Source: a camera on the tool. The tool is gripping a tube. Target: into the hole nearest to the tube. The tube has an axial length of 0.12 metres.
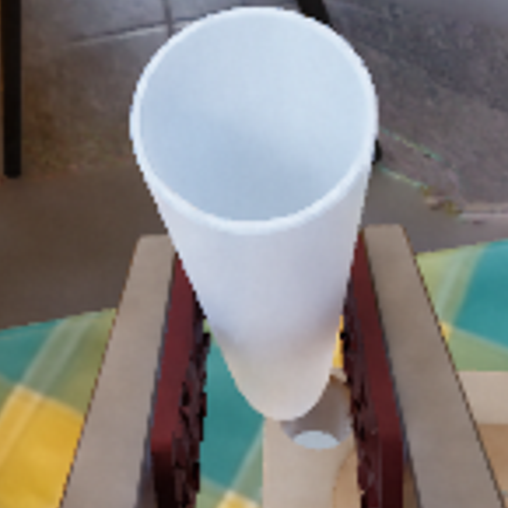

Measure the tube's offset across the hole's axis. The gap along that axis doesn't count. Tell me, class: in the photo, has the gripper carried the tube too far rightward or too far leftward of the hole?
It has carried it too far leftward.

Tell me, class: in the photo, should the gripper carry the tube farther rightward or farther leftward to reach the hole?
It should carry it farther rightward.

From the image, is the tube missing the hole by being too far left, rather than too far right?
Yes

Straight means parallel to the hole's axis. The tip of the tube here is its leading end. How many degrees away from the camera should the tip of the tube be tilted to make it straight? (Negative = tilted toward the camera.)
-14°
